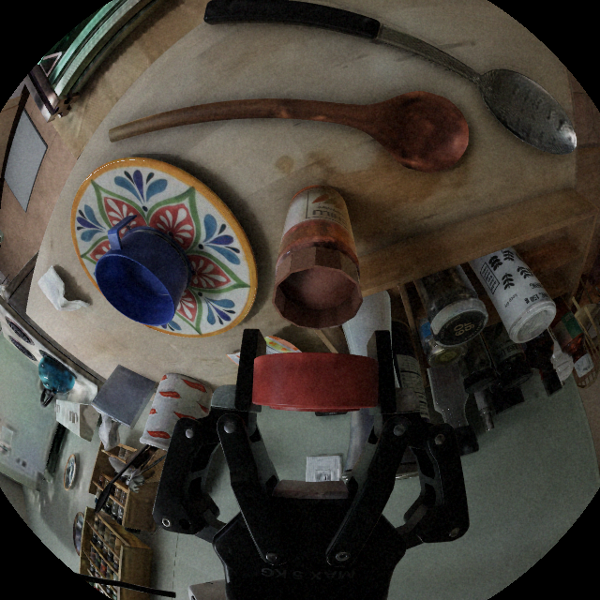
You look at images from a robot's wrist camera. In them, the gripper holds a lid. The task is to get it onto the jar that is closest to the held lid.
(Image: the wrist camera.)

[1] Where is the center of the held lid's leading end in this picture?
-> x=316, y=364

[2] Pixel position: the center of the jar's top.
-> x=317, y=301

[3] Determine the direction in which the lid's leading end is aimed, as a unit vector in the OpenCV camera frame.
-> [0.04, -0.91, 0.41]

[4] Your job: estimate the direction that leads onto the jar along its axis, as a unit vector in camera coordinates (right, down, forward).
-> [0.06, -0.71, 0.70]

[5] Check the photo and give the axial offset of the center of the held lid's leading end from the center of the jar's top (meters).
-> 0.0372

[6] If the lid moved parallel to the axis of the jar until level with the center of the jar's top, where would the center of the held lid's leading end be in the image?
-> x=317, y=305

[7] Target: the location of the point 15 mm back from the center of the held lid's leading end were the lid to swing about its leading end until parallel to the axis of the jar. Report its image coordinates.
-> x=315, y=395

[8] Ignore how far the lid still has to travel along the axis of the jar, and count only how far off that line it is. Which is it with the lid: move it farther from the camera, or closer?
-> Move it closer to the camera, 2.5 mm.

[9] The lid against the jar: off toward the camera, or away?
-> away

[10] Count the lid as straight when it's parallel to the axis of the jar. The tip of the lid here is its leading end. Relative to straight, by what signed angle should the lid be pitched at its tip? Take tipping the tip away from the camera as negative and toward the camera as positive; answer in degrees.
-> -20°

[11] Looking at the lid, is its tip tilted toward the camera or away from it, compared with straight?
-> toward

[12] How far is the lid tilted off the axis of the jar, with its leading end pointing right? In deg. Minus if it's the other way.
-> 0
